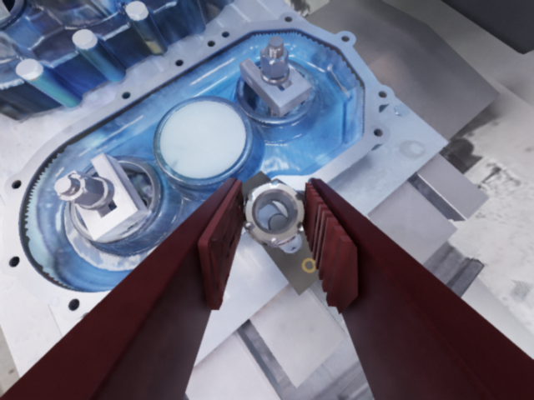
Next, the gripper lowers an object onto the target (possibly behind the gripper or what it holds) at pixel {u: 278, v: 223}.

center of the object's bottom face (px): (273, 215)
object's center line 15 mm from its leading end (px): (273, 213)
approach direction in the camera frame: [0.01, 0.22, 0.98]
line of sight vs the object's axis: 4.2 deg
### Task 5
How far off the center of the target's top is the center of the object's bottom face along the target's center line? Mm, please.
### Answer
Hard to tell from nearly end-on: about 17 to 29 mm. A look from the side would settle it.
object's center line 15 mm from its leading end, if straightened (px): (273, 211)
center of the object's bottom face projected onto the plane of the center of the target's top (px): (272, 220)
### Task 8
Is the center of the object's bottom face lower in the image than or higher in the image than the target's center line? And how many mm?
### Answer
higher, 2.1 mm
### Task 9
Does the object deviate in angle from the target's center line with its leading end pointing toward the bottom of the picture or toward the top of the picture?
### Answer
up
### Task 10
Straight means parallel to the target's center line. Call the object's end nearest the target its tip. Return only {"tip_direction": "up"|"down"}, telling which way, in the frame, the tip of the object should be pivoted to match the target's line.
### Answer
{"tip_direction": "down"}
